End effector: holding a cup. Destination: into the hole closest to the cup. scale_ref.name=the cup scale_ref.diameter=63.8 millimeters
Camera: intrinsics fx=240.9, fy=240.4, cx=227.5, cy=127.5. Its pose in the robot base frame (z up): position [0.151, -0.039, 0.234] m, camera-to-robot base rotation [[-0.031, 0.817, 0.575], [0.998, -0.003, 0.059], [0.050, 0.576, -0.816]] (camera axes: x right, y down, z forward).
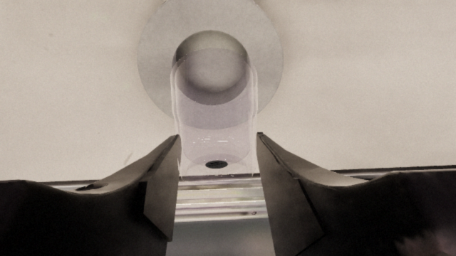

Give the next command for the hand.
Swing the cup's back end 25° towards the camera, pivoting on its leading end. Shift the cup 2.1 mm left and 1.6 mm away from the camera. Then push it straight in.
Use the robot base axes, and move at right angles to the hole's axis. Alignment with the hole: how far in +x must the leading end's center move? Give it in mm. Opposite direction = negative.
1.6
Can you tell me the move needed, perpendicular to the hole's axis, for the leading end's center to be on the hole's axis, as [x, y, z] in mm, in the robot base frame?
[1.6, -2.1, 0.0]
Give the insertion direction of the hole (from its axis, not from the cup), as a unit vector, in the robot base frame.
[0.00, 0.00, -1.00]
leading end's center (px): (214, 81)
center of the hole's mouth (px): (211, 71)
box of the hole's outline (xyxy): [172, 30, 250, 105]
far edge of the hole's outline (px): (211, 105)
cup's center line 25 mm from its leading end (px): (215, 109)
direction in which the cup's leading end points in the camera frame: [-0.06, -0.86, 0.50]
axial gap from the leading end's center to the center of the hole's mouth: 23.7 mm
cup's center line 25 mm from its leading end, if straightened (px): (214, 97)
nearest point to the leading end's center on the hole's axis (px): (211, 83)
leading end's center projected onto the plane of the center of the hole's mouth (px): (214, 69)
